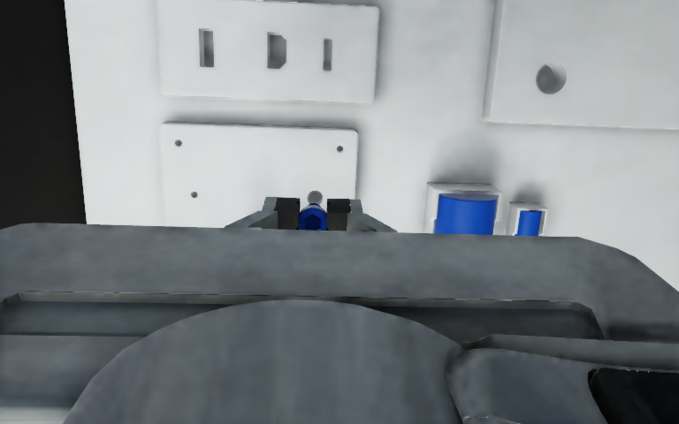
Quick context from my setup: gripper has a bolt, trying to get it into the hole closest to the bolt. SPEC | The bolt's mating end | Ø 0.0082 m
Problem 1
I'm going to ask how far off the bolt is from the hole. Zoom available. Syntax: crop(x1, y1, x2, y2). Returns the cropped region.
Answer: crop(260, 140, 360, 240)
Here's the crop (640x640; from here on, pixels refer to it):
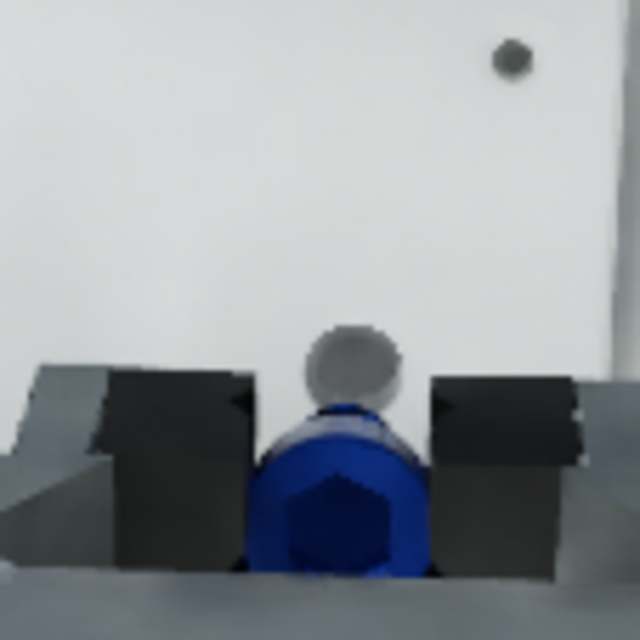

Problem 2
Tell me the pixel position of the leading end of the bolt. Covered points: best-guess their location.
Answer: (344, 456)

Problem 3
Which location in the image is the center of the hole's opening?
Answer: (353, 372)

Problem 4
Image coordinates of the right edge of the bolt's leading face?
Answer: (400, 455)

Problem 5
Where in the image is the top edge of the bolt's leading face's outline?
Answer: (344, 401)

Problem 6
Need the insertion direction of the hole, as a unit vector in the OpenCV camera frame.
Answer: [-0.04, -0.24, 0.97]

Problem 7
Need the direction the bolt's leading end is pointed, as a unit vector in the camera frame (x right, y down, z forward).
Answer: [-0.04, -0.17, 0.98]

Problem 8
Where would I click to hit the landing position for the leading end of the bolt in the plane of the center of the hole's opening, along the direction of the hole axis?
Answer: (350, 330)

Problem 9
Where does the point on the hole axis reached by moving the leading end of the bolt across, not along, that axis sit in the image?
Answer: (348, 507)

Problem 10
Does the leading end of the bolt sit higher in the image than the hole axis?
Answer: Yes

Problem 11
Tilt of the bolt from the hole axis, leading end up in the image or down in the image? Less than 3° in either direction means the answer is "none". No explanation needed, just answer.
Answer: Down

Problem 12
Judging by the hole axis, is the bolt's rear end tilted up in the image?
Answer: Yes
